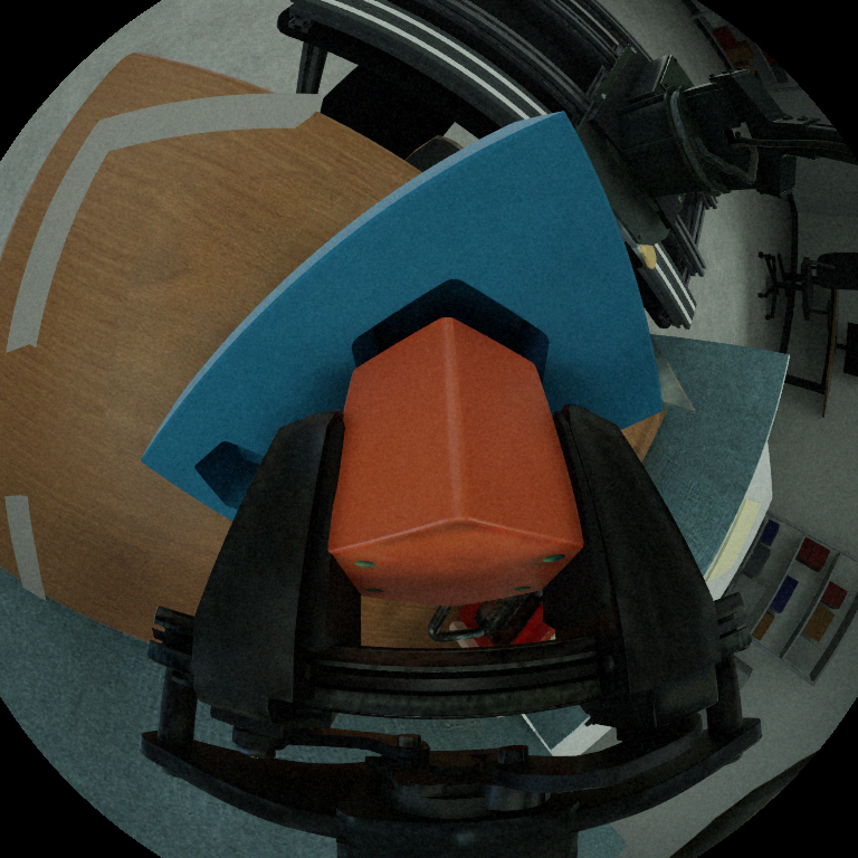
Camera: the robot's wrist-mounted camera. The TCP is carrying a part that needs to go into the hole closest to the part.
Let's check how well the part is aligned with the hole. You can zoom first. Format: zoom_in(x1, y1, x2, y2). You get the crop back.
zoom_in(210, 240, 710, 740)
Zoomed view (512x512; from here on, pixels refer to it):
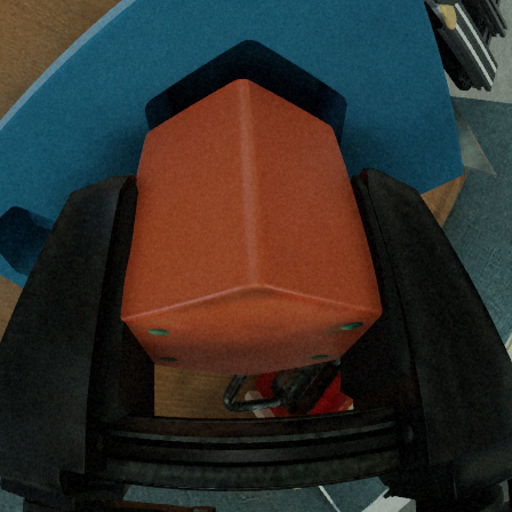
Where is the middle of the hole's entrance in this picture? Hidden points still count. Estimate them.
(250, 145)
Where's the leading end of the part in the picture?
(242, 167)
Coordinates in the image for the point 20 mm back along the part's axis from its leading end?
(246, 245)
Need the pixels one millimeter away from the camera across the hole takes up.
3.7
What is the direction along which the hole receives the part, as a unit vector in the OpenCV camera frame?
[0.00, -0.72, 0.70]
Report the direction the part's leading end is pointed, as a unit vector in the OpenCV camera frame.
[0.00, -0.76, 0.65]
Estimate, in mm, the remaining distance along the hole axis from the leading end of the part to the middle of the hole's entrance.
2.0 mm
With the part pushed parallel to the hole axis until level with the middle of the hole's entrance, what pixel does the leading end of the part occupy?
(242, 161)
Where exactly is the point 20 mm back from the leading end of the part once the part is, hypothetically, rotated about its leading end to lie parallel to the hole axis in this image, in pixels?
(246, 241)
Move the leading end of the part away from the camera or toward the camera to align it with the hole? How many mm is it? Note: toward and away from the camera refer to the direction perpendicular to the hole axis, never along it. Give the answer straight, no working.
4.3 mm toward
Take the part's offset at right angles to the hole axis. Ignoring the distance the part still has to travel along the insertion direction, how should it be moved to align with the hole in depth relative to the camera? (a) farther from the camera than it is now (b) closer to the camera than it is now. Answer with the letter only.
b
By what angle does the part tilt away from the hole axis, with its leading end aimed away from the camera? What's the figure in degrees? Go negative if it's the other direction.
-3.5
